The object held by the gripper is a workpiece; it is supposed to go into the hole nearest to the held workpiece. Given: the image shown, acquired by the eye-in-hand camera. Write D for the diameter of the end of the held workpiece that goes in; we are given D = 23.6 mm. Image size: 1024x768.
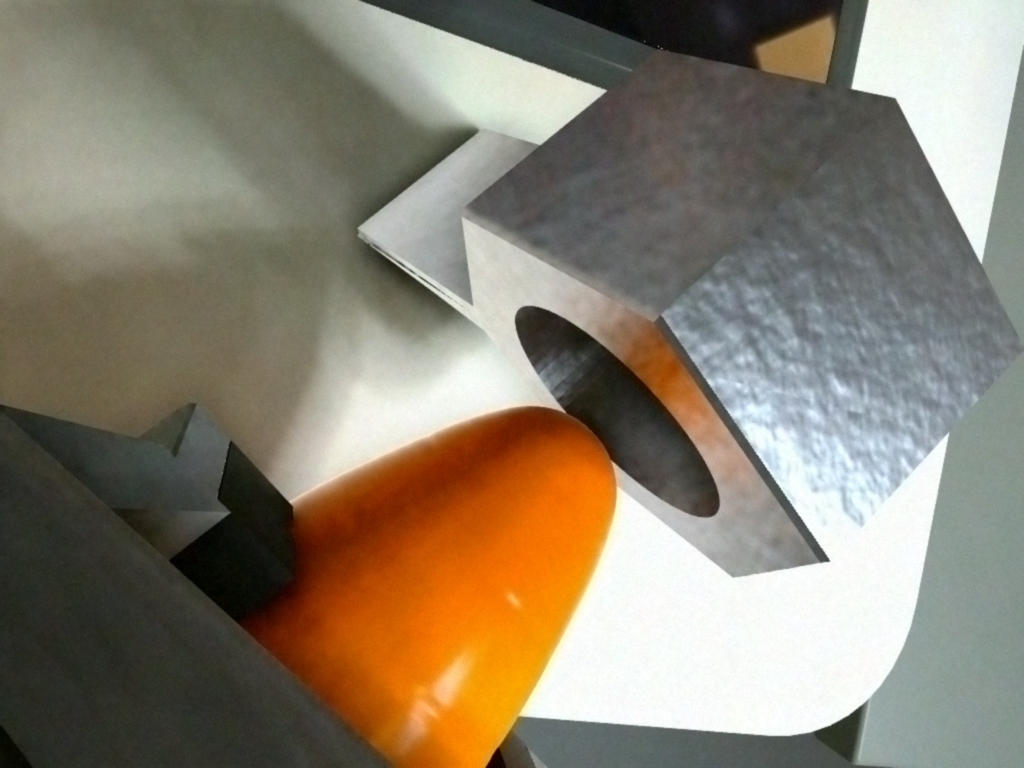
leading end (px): (591, 434)
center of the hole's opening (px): (609, 414)
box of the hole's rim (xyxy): [515, 305, 718, 516]
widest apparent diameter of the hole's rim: 283 px
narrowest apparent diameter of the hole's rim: 78 px
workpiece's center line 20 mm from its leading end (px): (461, 555)
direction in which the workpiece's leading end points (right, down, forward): [0.74, -0.65, 0.18]
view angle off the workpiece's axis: 78°
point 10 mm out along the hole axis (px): (541, 479)
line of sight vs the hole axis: 74°
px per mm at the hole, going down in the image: 9.6
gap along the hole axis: 1.0 mm
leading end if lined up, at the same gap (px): (603, 420)
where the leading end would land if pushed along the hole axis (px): (598, 428)

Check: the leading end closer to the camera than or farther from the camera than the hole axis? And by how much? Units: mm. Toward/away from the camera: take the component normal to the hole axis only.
7.9 mm farther

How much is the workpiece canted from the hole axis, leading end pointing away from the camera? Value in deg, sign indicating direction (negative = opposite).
-1
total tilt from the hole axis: 1°
